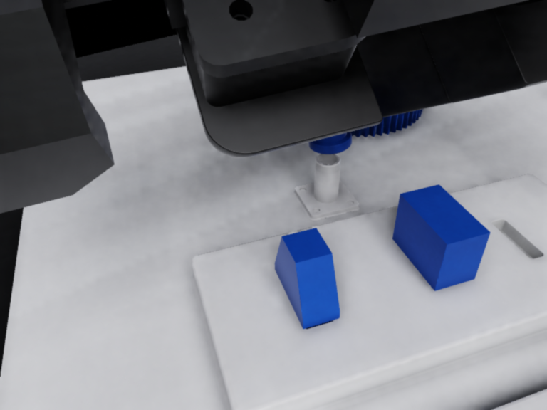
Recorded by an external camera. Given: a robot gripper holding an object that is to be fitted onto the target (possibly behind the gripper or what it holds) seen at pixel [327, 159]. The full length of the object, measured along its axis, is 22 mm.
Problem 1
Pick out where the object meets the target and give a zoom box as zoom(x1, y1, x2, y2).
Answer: zoom(280, 100, 380, 200)
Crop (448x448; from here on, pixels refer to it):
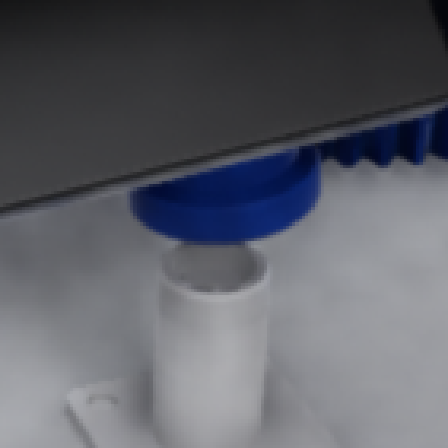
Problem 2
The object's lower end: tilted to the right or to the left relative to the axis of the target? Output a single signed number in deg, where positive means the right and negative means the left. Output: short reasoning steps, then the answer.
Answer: Lower end at [224, 197]
10 mm back along its center line: [217, 75]
If it were straight, that would be at [230, 75]
The difference has a component of 13.0 px to the left
At about 14.14 px/mm, that's 13.0 / 14.14 = 0.9 mm
Its rear end leans asin(0.9 / 10) = 5° that way, so its lower end points to the right
Answer: 5
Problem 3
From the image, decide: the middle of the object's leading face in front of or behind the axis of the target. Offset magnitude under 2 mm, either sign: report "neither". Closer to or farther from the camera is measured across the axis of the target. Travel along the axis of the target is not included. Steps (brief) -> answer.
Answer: Lower end at [224, 197], target at [214, 265]
Gap along the axis ≈ 2.8 mm
Pushed straight on, it lands at [222, 229]
Its miss has a component of 35.5 px away from the viewer
Scale that way ≈ 7.2 px/mm
Offset = 35.5 / 7.2 = 4.9 mm
Answer: Behind
